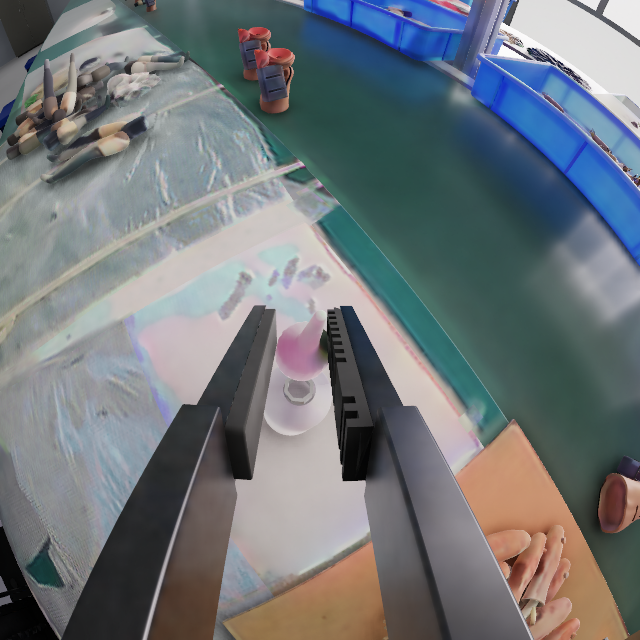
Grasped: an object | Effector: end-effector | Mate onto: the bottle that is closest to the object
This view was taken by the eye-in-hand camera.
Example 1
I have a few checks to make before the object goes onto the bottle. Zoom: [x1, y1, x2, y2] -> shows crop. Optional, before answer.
[240, 290, 380, 430]
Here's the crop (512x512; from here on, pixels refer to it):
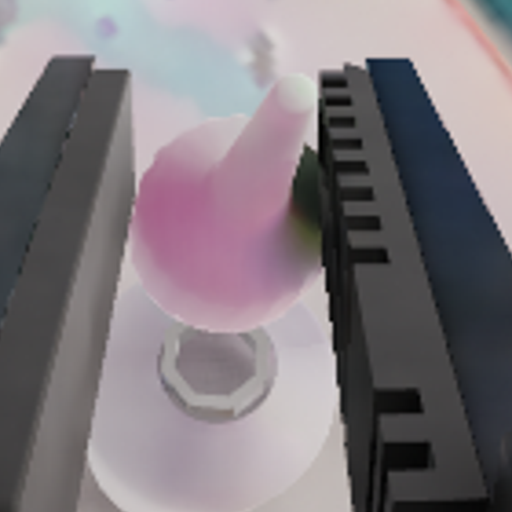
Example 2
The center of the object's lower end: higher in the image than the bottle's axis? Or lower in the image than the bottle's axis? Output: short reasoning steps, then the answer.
Leading end at (222, 241), bottle at (215, 355)
Gap along the axis ≈ 35.1 mm
Pushed straight on, it lands at (222, 333)
Its miss has a component of 22.4 px toward the top of the picture
Scale that way ≈ 8.54 px/mm
Offset = 22.4 / 8.54 = 2.6 mm
Answer: Higher
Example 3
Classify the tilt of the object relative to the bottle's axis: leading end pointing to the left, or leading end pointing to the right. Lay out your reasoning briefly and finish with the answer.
Leading end at (222, 241)
30 mm back along its center line: (275, 118)
If it were straight, that would be at (222, 97)
The difference has a component of 53.6 px to the right
At about 15.8 px/mm, that's 53.6 / 15.8 = 3.4 mm
Its upper end leans asin(3.4 / 30) = 7° that way, so its leading end points to the left
Answer: Left
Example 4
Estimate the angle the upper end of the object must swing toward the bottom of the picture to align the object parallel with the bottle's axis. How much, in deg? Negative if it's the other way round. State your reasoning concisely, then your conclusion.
Leading end at (222, 241)
30 mm back along its center line: (275, 118)
If it were straight, that would be at (222, 97)
The difference has a component of 17.8 px toward the bottom of the picture
At about 14.45 px/mm, that's 17.8 / 14.45 = 1.2 mm
Its upper end leans asin(1.2 / 30) = 2° that way, so its leading end points toward the top of the picture
Answer: -2
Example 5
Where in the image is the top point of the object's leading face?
(224, 149)
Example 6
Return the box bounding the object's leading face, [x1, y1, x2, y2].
[127, 150, 316, 335]
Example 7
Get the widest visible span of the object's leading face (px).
190 px
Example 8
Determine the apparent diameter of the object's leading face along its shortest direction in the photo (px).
182 px
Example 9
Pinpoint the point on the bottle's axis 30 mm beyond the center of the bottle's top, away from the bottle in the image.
(213, 285)
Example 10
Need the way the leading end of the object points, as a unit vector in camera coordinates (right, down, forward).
[-0.17, 0.36, 0.92]
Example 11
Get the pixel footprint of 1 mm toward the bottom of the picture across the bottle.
8.6
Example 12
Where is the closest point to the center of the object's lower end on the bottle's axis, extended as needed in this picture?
(213, 270)
